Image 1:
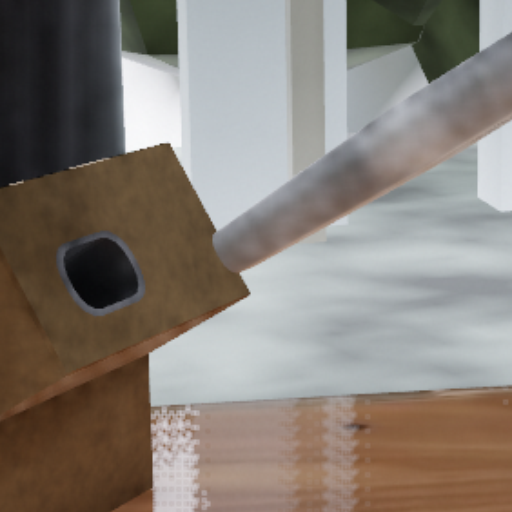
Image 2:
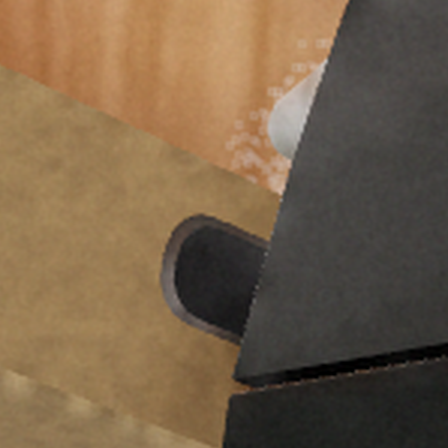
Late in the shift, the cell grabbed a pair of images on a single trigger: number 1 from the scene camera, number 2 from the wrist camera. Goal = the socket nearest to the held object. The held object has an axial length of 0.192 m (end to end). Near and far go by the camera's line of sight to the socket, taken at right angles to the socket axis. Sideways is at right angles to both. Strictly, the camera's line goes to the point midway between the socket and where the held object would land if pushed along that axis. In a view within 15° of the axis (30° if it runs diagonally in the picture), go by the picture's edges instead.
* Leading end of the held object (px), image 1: [235, 249]
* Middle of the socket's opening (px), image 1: [101, 272]
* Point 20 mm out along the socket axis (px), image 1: [214, 201]
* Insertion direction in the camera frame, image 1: [-0.70, 0.40, 0.58]
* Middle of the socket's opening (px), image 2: [240, 286]
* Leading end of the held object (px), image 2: [309, 136]
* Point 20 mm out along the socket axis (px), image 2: [376, 201]
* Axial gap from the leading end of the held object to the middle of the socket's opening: 16 mm
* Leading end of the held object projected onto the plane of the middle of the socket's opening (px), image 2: [204, 206]
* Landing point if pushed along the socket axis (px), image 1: [145, 303]
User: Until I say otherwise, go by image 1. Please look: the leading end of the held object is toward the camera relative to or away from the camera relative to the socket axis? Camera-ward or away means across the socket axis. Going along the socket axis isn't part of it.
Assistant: Away
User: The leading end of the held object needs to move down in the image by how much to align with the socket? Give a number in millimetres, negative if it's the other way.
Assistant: -6
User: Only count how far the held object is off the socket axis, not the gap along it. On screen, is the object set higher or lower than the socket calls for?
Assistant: lower
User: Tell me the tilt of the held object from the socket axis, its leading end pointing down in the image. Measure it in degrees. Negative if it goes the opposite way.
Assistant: 0.8
